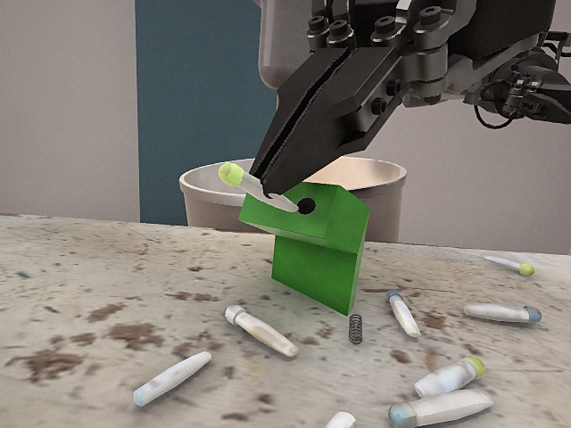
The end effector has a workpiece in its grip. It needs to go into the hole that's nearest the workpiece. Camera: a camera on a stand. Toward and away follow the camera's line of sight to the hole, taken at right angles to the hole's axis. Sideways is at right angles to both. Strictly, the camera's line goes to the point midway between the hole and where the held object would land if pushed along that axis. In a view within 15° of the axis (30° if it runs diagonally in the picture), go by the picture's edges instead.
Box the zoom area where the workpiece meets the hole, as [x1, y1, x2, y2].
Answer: [220, 150, 330, 260]
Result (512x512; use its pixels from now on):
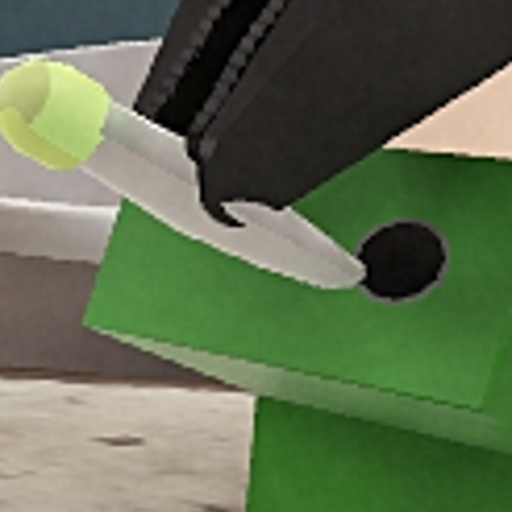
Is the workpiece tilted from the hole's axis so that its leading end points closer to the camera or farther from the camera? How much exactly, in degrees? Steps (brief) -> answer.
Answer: If it were straight, the workpiece would be seen about 40° from end-on
It's seen about 45° from end-on
Its back end leans 45 - 40 = 5° farther from the camera, so its leading end points closer to the camera
So: 5 degrees closer
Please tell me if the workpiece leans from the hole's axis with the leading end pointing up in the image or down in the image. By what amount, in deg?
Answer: 2 degrees down
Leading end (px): [340, 276]
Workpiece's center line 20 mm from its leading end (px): [136, 158]
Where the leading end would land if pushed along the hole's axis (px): [371, 292]
